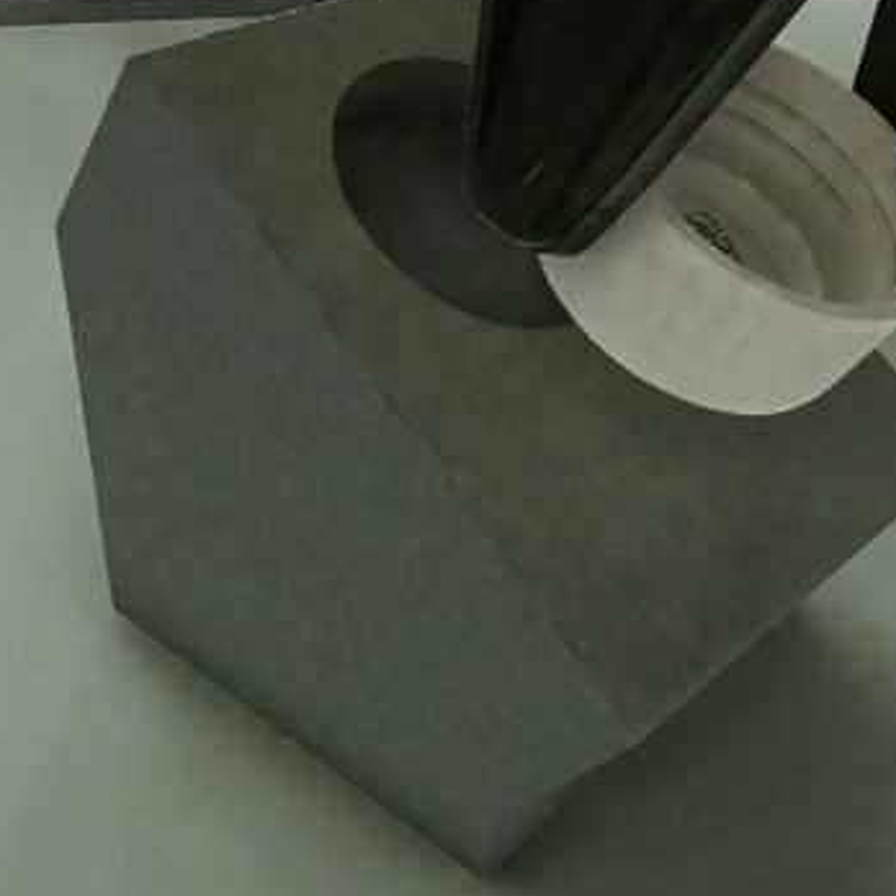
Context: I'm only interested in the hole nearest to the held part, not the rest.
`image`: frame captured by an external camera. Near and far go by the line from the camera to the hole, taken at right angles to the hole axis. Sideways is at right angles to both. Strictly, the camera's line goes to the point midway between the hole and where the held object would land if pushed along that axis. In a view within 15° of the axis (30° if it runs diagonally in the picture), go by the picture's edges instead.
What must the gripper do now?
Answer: Tilt the held part's rear end 5 degrees to the right, pivoting on its leading end. Shift the held part 18.8 mm to the left and 14.4 mm further from the camera. Then push it straight in.

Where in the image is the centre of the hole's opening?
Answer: [484, 187]

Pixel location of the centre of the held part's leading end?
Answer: [682, 276]

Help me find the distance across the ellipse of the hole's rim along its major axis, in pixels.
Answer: 337 px

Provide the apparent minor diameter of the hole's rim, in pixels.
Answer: 219 px

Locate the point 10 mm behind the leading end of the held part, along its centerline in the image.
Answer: [751, 196]

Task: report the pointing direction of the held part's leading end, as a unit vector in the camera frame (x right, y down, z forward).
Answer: [-0.34, 0.55, 0.76]

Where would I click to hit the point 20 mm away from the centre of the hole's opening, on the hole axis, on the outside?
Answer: [594, 50]

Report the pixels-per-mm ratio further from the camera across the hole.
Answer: 6.5

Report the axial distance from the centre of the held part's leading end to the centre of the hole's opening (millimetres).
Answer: 18.9 mm

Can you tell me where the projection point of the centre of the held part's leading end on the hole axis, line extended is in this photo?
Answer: [587, 58]

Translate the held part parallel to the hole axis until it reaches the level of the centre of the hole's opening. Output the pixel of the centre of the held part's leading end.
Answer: [562, 391]
